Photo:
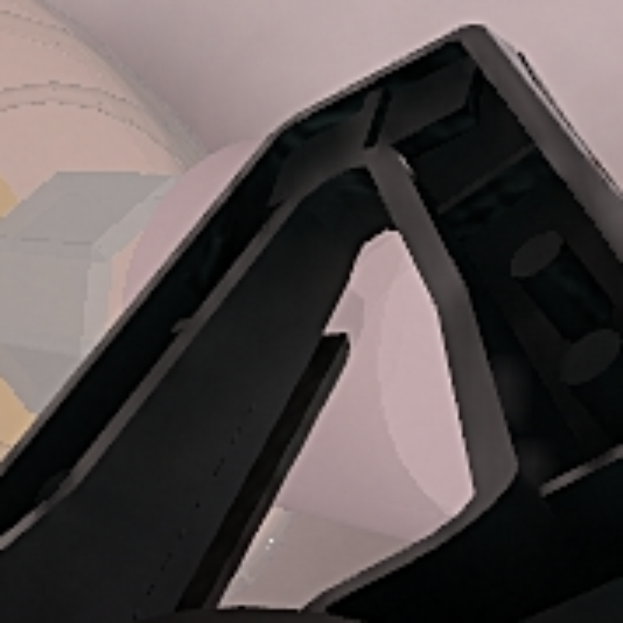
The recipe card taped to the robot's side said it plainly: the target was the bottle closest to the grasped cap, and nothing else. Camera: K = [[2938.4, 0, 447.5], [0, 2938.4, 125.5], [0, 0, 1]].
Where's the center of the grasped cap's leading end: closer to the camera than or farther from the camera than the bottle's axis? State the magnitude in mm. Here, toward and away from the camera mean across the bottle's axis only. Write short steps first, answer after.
Leading end at (278, 317), bottle at (210, 311)
Gap along the axis ≈ 4.2 mm
Pushed straight on, it lands at (249, 313)
Its miss has a component of 38.9 px farther from the camera
Scale that way ≈ 15.74 px/mm
Offset = 38.9 / 15.74 = 2.5 mm
=> 2.5 mm farther
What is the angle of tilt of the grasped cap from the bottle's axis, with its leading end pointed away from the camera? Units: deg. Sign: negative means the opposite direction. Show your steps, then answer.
If it were straight, the grasped cap would be seen about 24° from end-on
It's seen about 34° from end-on
Its tail end leans 34 - 24 = 10° farther from the camera, so its leading end points closer to the camera
=> -10
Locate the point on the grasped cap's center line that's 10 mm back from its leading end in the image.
(380, 330)
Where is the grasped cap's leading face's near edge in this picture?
(121, 297)
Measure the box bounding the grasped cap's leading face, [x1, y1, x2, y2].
[120, 135, 424, 500]
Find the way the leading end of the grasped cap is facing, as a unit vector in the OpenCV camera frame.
[-0.61, -0.02, 0.80]
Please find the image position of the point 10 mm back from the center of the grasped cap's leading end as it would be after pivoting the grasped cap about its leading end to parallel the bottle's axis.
(353, 326)
